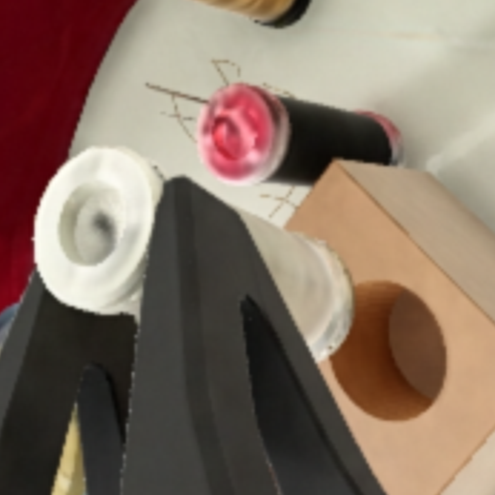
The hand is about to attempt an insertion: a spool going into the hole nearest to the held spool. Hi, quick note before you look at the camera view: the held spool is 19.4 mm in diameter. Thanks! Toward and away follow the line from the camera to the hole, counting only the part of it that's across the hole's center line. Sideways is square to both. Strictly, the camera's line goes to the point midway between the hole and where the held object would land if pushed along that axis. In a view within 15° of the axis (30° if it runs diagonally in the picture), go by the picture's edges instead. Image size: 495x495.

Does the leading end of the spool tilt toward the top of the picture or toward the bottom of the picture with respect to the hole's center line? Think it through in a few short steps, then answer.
Leading end at (301, 299)
50 mm back along its center line: (124, 233)
If it were straight, that would be at (97, 315)
The difference has a component of 76.6 px toward the top of the picture
At about 8.49 px/mm, that's 76.6 / 8.49 = 9.0 mm
Its back end leans asin(9.0 / 50) = 10° that way, so its leading end points toward the bottom of the picture
Final answer: Down

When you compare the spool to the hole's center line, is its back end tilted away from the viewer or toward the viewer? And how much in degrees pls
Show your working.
Leading end at (301, 299)
50 mm back along its center line: (124, 233)
If it were straight, that would be at (97, 315)
The difference has a component of 29.1 px toward the viewer
At about 6.06 px/mm, that's 29.1 / 6.06 = 4.8 mm
Its back end leans asin(4.8 / 50) = 6° that way, so its leading end points away from the viewer
Final answer: Toward, 6°

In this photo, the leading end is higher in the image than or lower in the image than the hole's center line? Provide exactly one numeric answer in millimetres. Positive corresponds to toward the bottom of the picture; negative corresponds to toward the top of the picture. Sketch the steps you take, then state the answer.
Leading end at (301, 299), hole at (384, 348)
Gap along the axis ≈ 25.2 mm
Pushed straight in, it lands at (372, 294)
Its miss has a component of 55.7 px toward the top of the picture
Scale that way ≈ 6.17 px/mm
Offset = 55.7 / 6.17 = 9.0 mm
Final answer: -9.0
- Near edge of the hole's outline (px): (445, 342)
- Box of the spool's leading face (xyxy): [248, 237, 357, 365]
